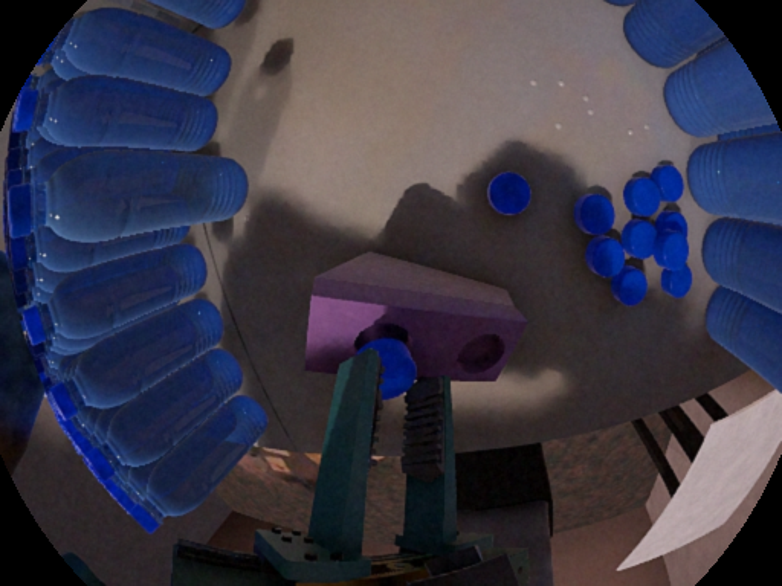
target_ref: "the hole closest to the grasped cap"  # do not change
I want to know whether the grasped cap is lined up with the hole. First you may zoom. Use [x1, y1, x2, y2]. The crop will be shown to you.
[310, 270, 470, 430]
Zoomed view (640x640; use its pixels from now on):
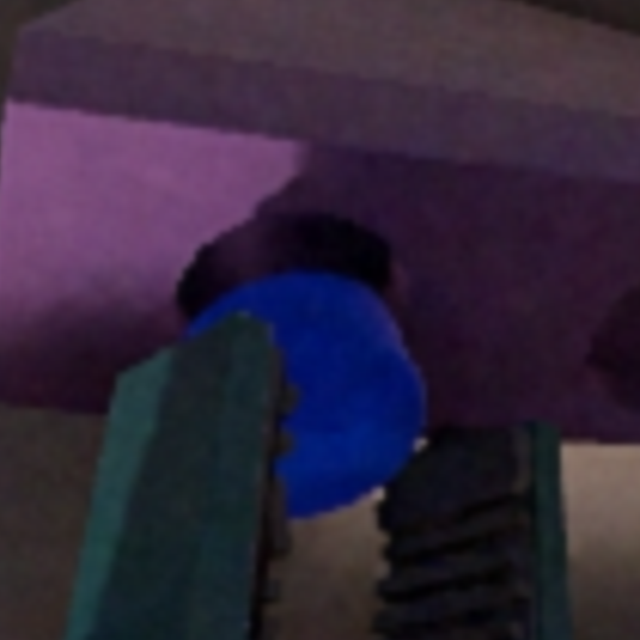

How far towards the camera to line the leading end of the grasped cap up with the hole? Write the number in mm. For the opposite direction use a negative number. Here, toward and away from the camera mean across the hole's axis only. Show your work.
Leading end at (285, 367), hole at (290, 309)
Gap along the axis ≈ 6.2 mm
Pushed straight in, it lands at (280, 335)
Its miss has a component of 23.5 px further from the camera
Scale that way ≈ 5.92 px/mm
Offset = 23.5 / 5.92 = 4.0 mm
So: 4.0
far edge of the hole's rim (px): (305, 392)
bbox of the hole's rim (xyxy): [171, 212, 405, 394]
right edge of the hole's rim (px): (406, 287)
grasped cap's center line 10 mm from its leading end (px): (307, 420)
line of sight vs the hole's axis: 40°
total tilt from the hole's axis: 8°
